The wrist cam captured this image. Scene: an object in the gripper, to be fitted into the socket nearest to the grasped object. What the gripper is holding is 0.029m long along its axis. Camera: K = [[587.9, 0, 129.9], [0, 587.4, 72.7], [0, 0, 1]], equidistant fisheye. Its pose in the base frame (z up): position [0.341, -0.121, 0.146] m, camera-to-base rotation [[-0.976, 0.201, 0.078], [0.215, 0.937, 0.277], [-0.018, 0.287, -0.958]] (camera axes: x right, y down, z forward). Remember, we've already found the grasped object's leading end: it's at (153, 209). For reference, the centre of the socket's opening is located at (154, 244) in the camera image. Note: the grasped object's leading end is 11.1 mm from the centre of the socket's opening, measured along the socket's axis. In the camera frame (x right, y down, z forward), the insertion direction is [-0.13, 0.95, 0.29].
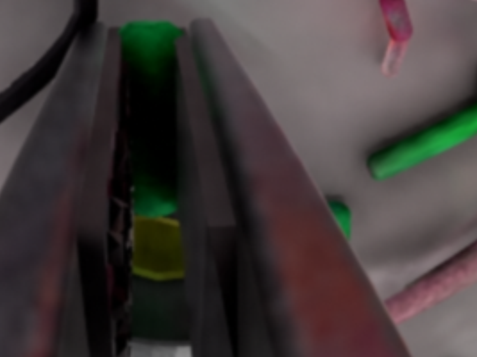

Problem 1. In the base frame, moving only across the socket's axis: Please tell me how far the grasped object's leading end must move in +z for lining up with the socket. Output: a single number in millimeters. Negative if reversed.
-7.2
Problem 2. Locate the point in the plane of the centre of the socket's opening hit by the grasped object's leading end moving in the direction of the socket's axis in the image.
(143, 267)
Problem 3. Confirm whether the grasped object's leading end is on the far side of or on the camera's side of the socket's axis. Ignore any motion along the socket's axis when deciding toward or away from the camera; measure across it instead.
Camera's side
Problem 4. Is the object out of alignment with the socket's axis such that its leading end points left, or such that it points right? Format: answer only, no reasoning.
Right
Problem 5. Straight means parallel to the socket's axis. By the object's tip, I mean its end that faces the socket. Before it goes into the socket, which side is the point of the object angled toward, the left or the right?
It's angled toward the right.
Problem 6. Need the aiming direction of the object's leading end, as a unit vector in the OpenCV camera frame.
[0.03, 0.98, 0.17]
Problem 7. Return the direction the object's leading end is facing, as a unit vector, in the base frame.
[0.18, 0.98, 0.12]
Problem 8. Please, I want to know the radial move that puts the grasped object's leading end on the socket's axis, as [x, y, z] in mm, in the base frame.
[-1.9, 0.7, -7.2]
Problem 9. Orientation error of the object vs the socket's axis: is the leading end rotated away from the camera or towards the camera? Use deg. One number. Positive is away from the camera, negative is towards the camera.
-5.7
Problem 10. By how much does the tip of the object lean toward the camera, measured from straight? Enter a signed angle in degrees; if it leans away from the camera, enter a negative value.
5.7°
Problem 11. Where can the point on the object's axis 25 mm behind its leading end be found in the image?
(149, 47)
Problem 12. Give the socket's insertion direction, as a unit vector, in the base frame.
[0.34, 0.94, 0.00]
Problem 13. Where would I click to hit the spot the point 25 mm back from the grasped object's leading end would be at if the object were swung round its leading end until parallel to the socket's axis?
(178, 52)
